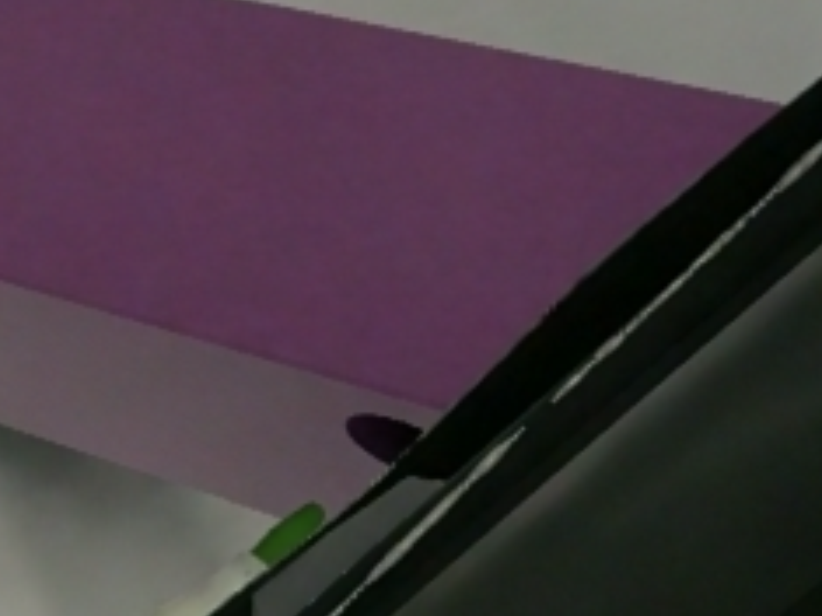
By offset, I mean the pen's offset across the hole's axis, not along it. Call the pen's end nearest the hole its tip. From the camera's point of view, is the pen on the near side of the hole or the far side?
The far side.

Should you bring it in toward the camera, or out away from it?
In toward the camera

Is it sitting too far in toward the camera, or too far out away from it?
Too far out away from it

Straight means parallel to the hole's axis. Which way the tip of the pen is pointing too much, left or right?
It points too much to the right.

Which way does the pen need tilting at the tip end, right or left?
Left

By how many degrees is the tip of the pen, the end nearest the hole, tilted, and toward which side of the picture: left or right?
17° to the right

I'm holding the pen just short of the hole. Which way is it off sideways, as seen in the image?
Left.

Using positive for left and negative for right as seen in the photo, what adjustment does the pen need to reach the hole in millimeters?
-4.3 mm
